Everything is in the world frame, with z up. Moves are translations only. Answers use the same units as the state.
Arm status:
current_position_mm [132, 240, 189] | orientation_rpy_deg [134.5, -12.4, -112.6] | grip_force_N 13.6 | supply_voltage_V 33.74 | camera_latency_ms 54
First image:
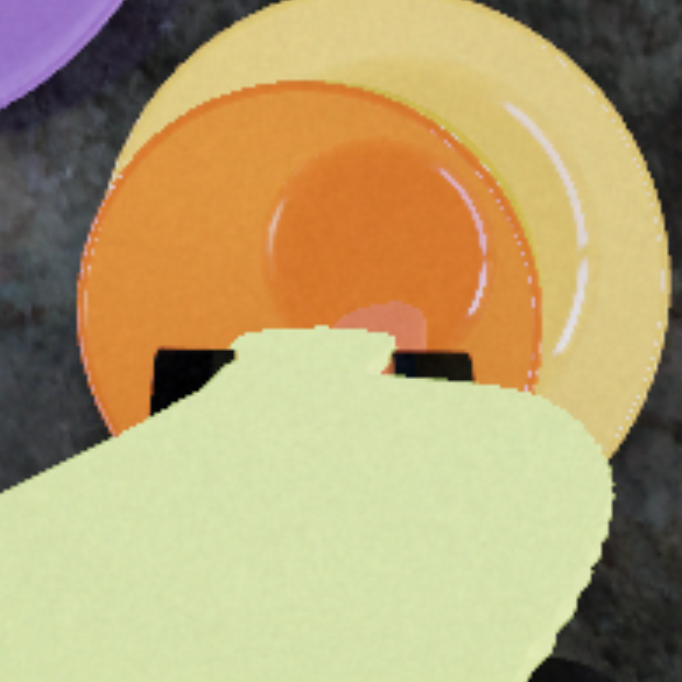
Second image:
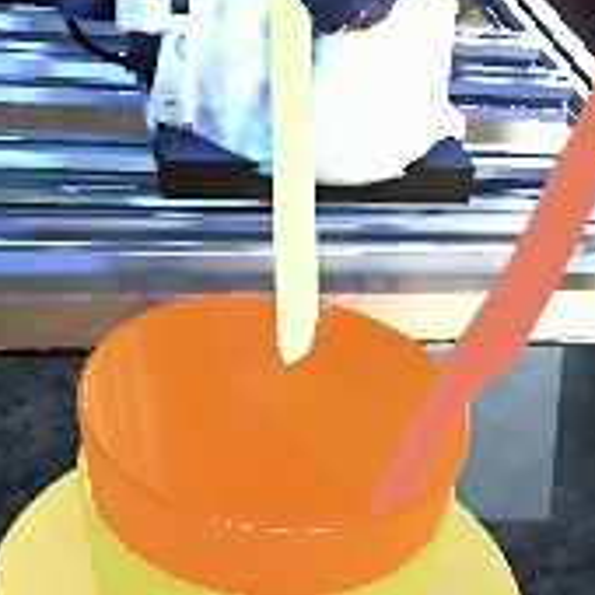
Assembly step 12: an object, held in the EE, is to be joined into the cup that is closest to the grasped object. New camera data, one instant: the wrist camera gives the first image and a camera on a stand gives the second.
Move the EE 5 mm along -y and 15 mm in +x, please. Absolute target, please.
[147, 235, 189]

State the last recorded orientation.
[134.5, -12.4, -112.6]

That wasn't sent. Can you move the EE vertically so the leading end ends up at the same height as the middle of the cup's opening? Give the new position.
[132, 240, 182]
